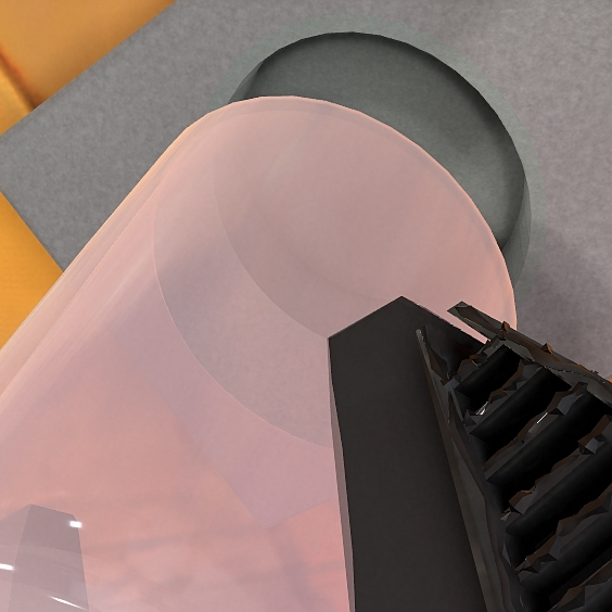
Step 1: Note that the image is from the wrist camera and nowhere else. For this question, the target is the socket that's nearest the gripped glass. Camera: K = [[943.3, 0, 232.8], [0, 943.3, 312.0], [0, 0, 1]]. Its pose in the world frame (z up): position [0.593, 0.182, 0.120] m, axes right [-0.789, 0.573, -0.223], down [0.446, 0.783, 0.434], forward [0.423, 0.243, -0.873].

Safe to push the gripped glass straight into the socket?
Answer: No. Tilt the gripped glass's tail end 3° right and 4° closer to the camera, pivoting on its leading end. Move the gripped glass 3.1 mm right. Then push it straight in.
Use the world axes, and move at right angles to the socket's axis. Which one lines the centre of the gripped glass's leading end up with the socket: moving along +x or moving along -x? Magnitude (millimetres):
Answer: 2.2 mm -x
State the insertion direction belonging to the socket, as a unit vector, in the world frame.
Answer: [0.00, 0.00, -1.00]
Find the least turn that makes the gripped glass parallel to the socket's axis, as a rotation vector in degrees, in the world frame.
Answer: [0, -5, 0]
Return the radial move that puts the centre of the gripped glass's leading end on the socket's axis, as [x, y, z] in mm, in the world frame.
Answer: [-2.2, 2.2, 0.0]
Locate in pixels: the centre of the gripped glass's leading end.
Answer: [322, 291]
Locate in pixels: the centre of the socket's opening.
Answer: [367, 204]
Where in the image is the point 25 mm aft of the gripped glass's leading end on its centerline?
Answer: [283, 374]
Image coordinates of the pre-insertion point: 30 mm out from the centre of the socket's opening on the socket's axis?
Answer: [350, 263]
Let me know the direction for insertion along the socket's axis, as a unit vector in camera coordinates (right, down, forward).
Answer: [0.22, -0.43, 0.87]
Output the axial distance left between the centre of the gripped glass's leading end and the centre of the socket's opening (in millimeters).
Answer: 43.1
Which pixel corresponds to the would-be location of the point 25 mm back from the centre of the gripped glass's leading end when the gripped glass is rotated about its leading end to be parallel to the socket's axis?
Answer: [296, 367]
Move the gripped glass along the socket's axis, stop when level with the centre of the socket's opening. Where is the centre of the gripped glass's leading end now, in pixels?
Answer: [352, 201]
